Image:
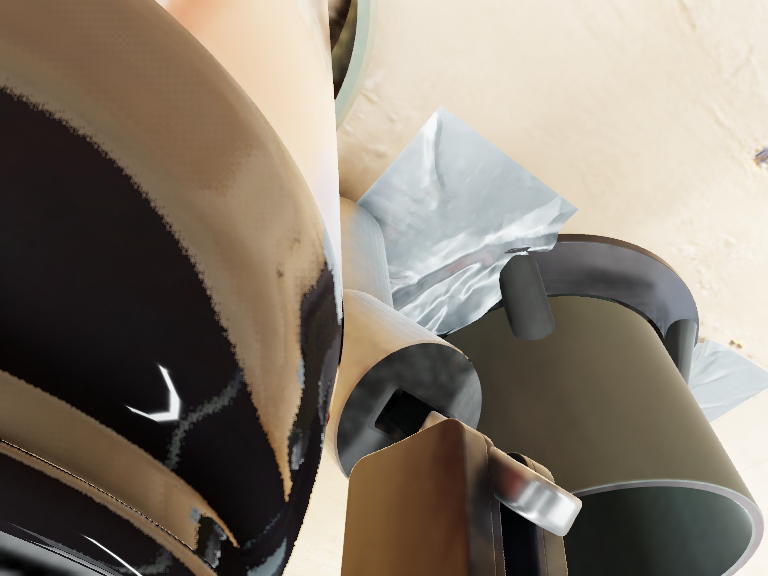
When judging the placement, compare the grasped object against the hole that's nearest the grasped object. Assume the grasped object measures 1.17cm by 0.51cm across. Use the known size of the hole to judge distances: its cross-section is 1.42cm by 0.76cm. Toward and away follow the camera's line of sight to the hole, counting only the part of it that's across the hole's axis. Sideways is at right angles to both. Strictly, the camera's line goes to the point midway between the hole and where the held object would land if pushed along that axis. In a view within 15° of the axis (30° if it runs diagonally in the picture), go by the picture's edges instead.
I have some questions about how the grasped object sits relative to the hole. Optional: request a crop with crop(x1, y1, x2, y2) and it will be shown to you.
crop(260, 276, 560, 576)
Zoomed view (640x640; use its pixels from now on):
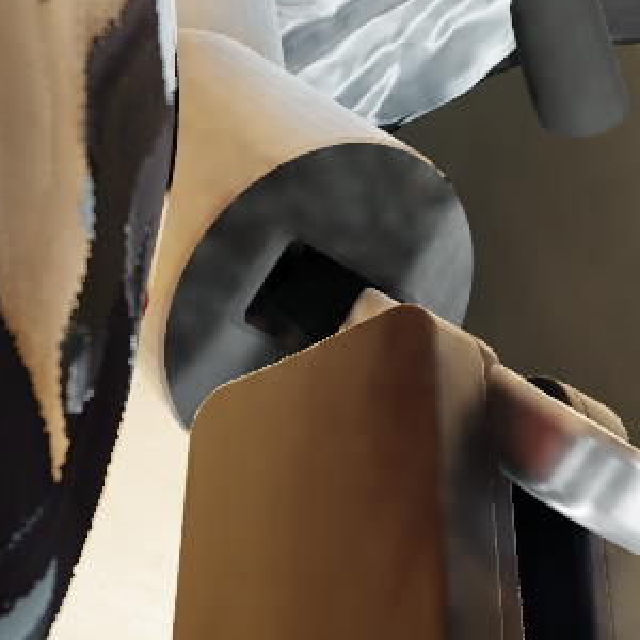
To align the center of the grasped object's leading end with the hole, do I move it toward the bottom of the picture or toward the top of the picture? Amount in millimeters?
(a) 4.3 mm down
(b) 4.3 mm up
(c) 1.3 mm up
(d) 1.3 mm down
d
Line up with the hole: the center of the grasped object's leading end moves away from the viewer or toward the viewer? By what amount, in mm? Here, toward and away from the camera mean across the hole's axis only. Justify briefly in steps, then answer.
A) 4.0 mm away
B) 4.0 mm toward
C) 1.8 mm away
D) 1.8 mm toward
Leading end at (382, 334), hole at (327, 310)
Gap along the axis ≈ 10.5 mm
Pushed straight in, it lands at (309, 273)
Its miss has a component of 38.0 px toward the viewer
Scale that way ≈ 9.61 px/mm
Offset = 38.0 / 9.61 = 4.0 mm
Answer: A
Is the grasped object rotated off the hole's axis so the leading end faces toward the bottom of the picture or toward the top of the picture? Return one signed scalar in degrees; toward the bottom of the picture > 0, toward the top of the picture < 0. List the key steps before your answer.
Leading end at (382, 334)
20 mm back along its center line: (573, 461)
If it were straight, that would be at (564, 488)
The difference has a component of 26.6 px toward the top of the picture
At about 16.82 px/mm, that's 26.6 / 16.82 = 1.6 mm
Its back end leans asin(1.6 / 20) = 5° that way, so its leading end points toward the bottom of the picture
Answer: 5
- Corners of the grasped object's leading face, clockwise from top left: (354, 276), (443, 329), (409, 390), (317, 340)
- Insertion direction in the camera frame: [-0.47, -0.27, 0.84]
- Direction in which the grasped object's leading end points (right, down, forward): [-0.50, -0.19, 0.85]
